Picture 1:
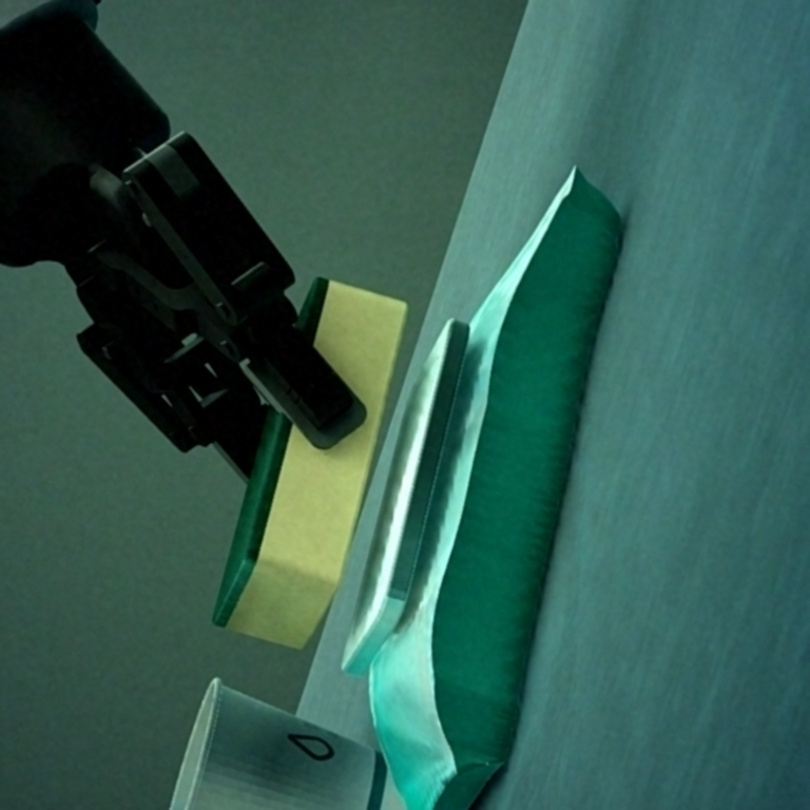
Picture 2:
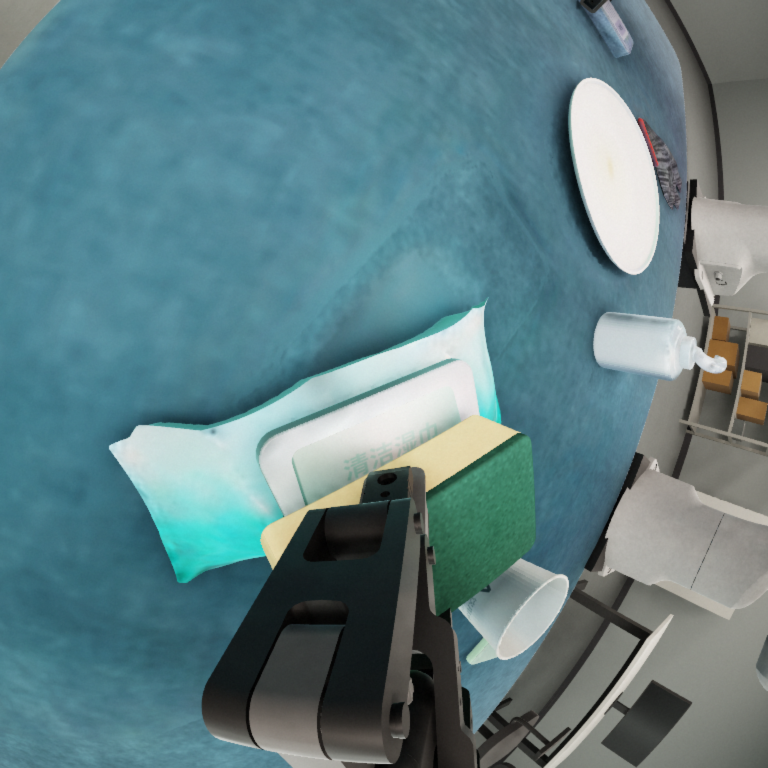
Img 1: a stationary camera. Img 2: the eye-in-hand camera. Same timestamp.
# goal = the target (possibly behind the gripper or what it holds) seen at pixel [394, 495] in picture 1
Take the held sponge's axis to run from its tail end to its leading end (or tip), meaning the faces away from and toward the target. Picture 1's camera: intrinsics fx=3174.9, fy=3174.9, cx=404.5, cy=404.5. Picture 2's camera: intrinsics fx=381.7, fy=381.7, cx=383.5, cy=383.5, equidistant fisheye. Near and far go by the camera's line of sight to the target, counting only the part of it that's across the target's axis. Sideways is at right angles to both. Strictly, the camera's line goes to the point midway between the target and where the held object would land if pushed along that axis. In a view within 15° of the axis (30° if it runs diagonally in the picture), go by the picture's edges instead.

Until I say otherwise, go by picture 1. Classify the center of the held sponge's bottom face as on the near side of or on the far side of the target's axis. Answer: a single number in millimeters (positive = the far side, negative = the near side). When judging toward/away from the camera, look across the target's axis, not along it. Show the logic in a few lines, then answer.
Picture 1: leading end at (356, 477), target at (394, 495)
Picture 2: leading end at (396, 527), target at (394, 466)
Let g be the gap along the axis, d the offset away from picture 1's camera, and s the offset downward in picture 1
s ≈ -2.2 mm
In picture 1 it looks 13.6 mm out along the axis: 0.99 g + 0.11 d = 13.6
In picture 2 it looks 21.2 mm across the axis (down is positive): 0.84 d - 0.55 s = 21.2
Solving: g = 11.1 mm, d = 23.8 mm
Final answer: 23.8
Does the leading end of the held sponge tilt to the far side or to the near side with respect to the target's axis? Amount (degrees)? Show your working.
If it were straight, the held sponge would be seen about 84° from end-on
It's seen about 84° from end-on
Its tail end leans 84 - 84 = 0°
Final answer: 0°
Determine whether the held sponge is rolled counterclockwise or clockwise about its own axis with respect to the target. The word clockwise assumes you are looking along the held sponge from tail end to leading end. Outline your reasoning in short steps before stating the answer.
Across its leading end, its midline runs from (320, 624) to (391, 336)
Matched to the target, that would run from (319, 625) to (392, 334)
So it's rolled about 2° counterclockwise
Final answer: Counterclockwise
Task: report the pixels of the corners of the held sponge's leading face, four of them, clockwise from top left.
(412, 295), (340, 589), (301, 656), (371, 375)
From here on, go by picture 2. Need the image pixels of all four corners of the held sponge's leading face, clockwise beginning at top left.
(252, 530), (478, 410), (492, 518), (315, 630)
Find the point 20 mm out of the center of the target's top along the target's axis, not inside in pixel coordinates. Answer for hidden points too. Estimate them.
(421, 485)
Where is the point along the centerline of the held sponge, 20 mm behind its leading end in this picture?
(424, 551)
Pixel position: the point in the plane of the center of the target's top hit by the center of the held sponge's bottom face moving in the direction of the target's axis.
(383, 515)
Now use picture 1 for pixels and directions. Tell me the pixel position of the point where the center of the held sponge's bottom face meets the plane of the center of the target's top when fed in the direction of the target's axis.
(388, 486)
